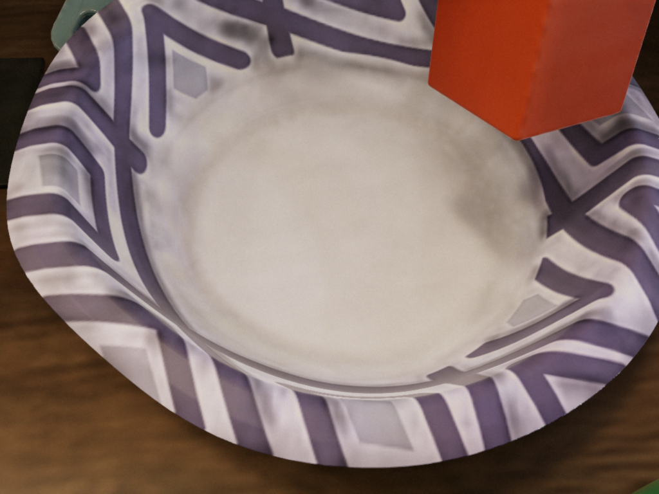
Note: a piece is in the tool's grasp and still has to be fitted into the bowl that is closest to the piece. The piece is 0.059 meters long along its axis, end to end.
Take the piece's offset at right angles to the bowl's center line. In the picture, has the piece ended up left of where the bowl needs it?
No

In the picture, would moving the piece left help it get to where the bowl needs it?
Yes

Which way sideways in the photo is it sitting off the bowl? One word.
right

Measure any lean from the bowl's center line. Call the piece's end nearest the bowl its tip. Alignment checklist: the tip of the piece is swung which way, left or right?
right

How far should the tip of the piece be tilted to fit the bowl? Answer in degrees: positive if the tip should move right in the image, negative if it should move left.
-7°

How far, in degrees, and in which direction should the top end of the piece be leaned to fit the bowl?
7° to the right

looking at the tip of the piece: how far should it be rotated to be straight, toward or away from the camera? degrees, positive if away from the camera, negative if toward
+19°

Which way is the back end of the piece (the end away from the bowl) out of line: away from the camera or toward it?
Away from the camera
